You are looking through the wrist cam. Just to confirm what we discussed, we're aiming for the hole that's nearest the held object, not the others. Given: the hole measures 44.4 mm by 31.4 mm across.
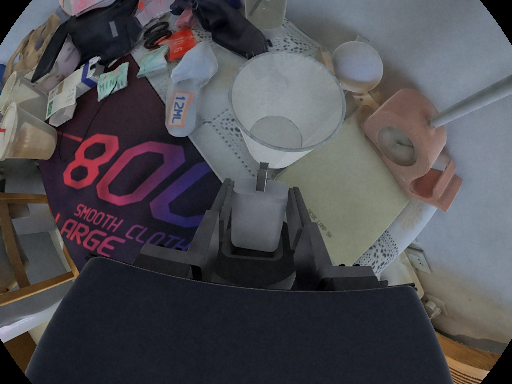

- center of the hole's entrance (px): [253, 242]
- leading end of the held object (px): [255, 239]
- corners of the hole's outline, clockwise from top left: [230, 228], [277, 232], [278, 258], [225, 254]
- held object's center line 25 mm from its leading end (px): [257, 217]
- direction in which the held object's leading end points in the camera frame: [-0.08, 0.85, 0.52]
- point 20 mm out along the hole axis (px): [254, 226]
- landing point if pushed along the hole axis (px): [255, 241]
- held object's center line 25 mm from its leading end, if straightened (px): [257, 218]
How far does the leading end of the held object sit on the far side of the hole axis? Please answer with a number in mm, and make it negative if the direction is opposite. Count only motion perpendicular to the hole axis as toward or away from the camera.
1.8
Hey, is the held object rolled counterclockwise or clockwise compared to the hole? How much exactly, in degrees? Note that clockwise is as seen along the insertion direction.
5.1° clockwise
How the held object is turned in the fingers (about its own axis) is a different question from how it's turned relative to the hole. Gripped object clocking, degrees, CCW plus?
-5.7°
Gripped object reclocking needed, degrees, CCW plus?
+5.7°
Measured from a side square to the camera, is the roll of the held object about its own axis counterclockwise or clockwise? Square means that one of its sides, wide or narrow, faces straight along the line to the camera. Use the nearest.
clockwise
